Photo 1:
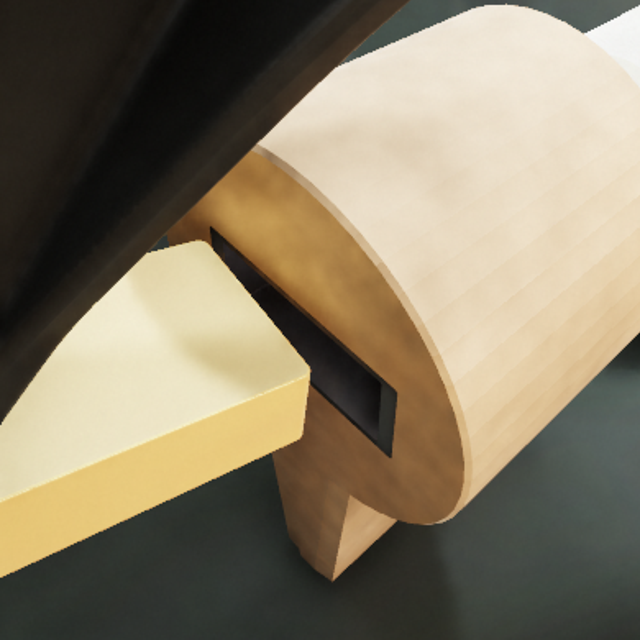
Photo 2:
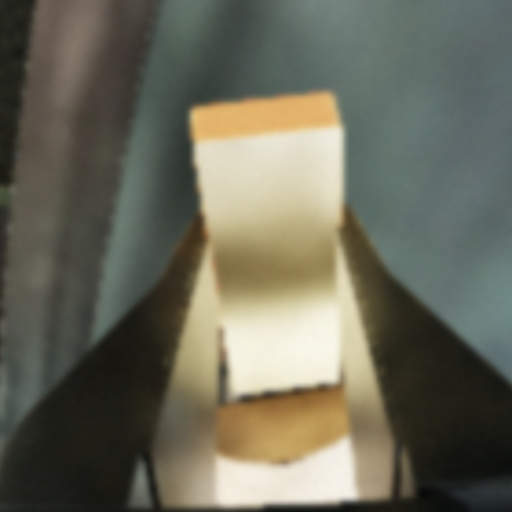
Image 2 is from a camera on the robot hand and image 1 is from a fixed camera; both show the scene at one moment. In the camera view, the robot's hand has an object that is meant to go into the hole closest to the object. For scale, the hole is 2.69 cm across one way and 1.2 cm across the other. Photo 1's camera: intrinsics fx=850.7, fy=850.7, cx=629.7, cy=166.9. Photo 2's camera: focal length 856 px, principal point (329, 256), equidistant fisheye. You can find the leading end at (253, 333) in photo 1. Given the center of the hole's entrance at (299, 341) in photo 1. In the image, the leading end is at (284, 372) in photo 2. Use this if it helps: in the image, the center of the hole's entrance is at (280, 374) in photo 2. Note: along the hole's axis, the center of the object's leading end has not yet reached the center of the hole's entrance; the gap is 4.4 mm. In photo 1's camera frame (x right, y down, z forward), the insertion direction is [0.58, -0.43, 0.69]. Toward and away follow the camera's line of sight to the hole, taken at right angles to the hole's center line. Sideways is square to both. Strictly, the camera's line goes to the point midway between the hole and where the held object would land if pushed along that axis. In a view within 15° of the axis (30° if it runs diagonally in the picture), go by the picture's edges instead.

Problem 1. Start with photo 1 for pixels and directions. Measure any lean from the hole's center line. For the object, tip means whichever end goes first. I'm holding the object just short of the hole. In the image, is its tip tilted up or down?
Down
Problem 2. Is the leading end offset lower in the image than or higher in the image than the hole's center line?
Higher
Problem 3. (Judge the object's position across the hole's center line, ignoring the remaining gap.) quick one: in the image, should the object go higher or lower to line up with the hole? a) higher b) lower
b
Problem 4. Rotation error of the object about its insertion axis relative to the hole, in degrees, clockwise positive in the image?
-5
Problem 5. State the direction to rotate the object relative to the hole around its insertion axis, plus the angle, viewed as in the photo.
clockwise, 5°
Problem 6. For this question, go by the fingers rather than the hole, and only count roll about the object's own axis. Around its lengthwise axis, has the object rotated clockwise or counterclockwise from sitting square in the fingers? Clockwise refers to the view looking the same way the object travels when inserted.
Counterclockwise
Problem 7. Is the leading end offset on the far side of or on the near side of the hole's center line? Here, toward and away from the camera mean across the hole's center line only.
Near side
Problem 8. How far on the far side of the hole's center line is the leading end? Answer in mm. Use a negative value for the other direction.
-2.2
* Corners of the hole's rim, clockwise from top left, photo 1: (222, 241), (381, 383), (377, 442), (230, 305)
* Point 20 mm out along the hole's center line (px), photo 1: (129, 456)
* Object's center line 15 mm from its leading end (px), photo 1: (102, 386)
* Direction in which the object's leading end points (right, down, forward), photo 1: [0.66, -0.20, 0.73]
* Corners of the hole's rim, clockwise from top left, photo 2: (226, 365), (334, 347), (337, 383), (225, 401)
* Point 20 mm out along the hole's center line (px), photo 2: (260, 314)
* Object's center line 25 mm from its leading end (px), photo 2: (279, 305)
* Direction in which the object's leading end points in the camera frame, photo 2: [0.00, 0.66, 0.75]
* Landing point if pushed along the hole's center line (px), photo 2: (288, 384)
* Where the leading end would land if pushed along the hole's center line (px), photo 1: (287, 311)
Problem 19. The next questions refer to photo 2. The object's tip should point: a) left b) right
b
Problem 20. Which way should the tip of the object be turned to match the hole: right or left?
Right
